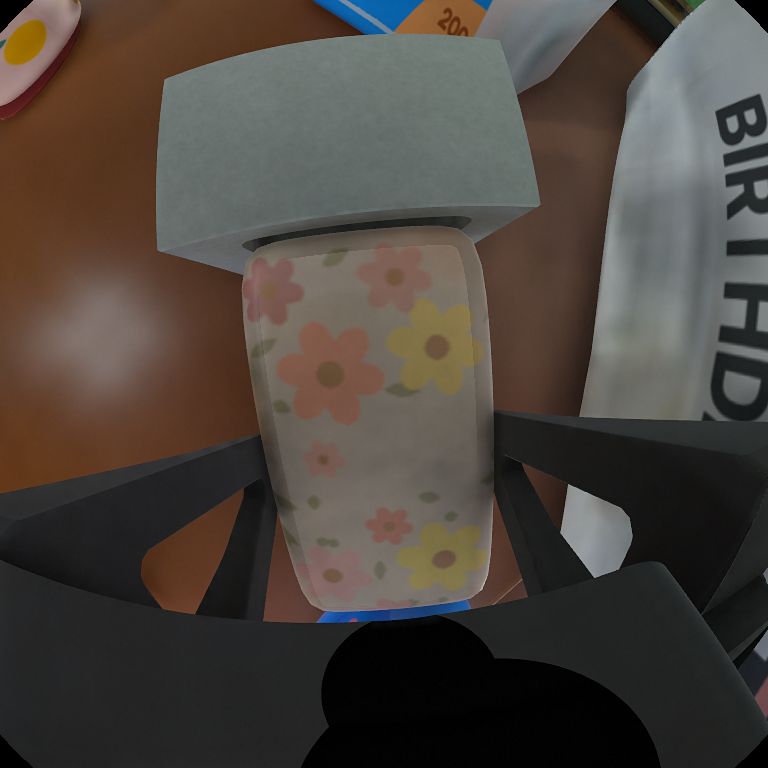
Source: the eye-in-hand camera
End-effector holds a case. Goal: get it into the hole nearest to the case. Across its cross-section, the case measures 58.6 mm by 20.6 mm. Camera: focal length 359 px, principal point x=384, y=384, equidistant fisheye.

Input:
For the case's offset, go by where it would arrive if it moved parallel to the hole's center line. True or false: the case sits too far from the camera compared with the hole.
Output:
False

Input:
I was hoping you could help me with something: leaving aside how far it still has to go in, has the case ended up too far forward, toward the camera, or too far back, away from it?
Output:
forward
